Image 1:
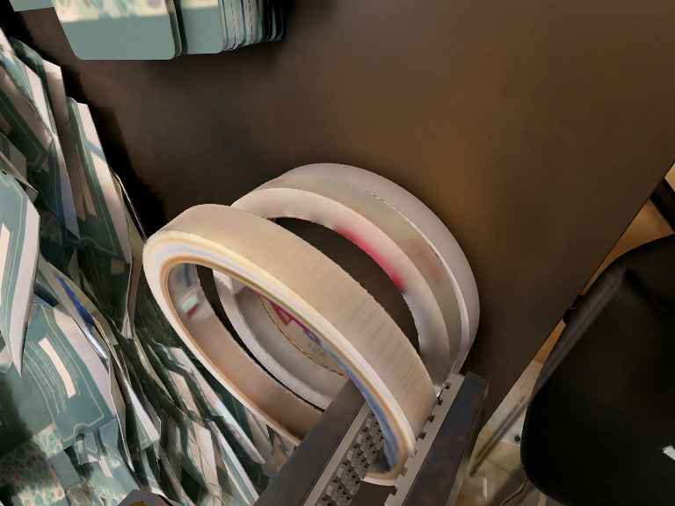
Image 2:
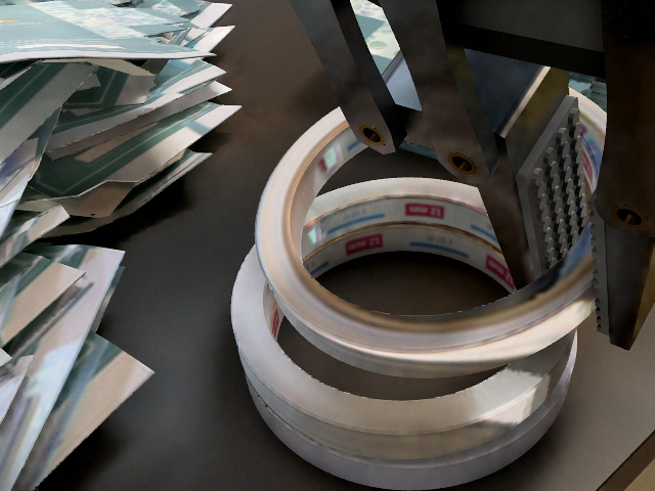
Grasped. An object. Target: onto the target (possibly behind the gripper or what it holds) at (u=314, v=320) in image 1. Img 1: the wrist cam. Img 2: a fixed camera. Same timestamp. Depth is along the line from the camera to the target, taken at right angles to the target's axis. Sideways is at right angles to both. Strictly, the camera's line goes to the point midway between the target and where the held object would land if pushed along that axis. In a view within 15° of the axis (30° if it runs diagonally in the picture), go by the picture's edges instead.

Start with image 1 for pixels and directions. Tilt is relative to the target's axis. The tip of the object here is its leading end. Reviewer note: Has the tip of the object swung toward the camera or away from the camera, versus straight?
The tip has swung 11° toward the camera.

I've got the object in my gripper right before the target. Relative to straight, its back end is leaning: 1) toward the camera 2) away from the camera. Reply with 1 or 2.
2

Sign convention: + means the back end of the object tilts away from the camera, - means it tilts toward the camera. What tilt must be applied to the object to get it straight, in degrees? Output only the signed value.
-11

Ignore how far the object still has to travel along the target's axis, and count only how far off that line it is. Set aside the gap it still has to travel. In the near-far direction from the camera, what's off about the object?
It's too near the camera.
